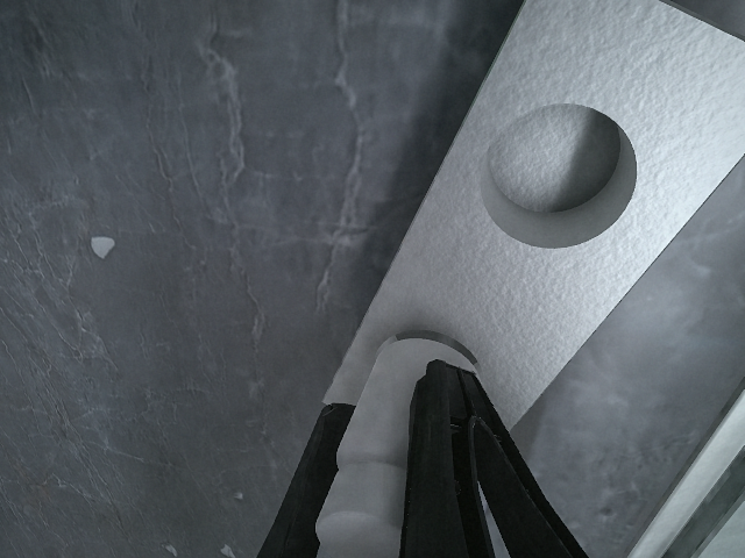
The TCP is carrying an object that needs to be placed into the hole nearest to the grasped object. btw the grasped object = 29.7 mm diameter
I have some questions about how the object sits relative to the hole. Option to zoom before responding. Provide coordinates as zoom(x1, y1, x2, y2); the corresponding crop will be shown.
zoom(310, 218, 650, 558)
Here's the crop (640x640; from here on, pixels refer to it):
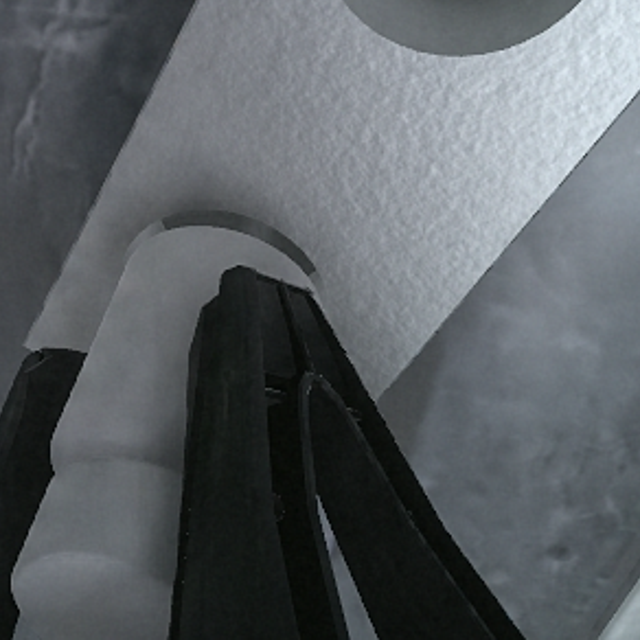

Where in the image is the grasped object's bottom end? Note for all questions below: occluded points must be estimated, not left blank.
(223, 294)

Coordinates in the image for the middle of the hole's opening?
(220, 300)

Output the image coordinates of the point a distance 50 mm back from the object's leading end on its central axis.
(123, 623)

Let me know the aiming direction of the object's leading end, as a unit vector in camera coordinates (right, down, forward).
[0.30, -0.56, 0.77]

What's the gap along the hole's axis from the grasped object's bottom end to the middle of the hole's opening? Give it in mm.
2 mm

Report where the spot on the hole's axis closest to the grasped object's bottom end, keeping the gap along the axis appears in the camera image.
(217, 308)

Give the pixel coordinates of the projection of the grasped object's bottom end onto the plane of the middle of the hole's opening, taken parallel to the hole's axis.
(226, 286)

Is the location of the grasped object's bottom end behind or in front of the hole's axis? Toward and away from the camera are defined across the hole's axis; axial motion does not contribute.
In front

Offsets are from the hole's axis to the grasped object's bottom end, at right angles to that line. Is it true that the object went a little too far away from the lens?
No

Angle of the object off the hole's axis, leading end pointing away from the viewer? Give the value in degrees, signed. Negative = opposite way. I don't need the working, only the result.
-8

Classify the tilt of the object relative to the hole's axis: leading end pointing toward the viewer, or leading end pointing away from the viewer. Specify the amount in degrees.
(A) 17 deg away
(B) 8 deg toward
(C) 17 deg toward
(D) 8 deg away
B
